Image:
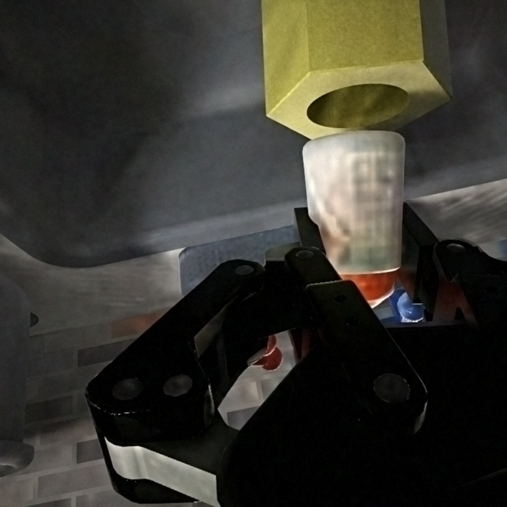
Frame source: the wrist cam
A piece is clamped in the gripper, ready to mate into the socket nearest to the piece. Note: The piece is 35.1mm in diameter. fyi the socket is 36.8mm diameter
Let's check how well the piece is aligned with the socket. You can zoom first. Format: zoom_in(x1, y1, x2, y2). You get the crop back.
zoom_in(197, 20, 507, 330)
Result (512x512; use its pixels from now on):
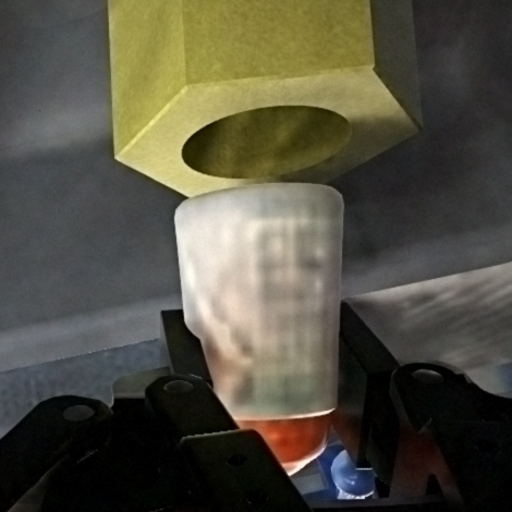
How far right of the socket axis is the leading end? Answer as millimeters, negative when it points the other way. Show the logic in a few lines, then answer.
Leading end at (256, 197), socket at (264, 146)
Gap along the axis ≈ 13.7 mm
Pushed straight in, it lands at (252, 136)
Its miss has a component of 11.1 px left
Scale that way ≈ 4.71 px/mm
Offset = 11.1 / 4.71 = 2.4 mm
Answer: -2.4
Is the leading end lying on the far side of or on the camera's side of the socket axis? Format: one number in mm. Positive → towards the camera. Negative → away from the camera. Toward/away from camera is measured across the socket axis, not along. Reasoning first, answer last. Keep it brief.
Leading end at (256, 197), socket at (264, 146)
Gap along the axis ≈ 13.7 mm
Pushed straight in, it lands at (252, 136)
Its miss has a component of 11.4 px towards the camera
Scale that way ≈ 1.93 px/mm
Offset = 11.4 / 1.93 = 5.9 mm
Answer: 5.9
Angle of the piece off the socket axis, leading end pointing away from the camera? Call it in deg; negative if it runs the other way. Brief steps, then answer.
If it were straight, the piece would be seen about 70° from end-on
It's seen about 80° from end-on
Its back end leans 80 - 70 = 10° away from the camera, so its leading end points towards the camera
Answer: -10
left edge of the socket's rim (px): (182, 157)
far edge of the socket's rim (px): (265, 177)
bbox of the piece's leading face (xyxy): [175, 179, 340, 212]
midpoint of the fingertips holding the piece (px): (248, 347)
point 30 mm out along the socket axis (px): (272, 277)
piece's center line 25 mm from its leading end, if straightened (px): (263, 312)
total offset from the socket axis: 6.4 mm
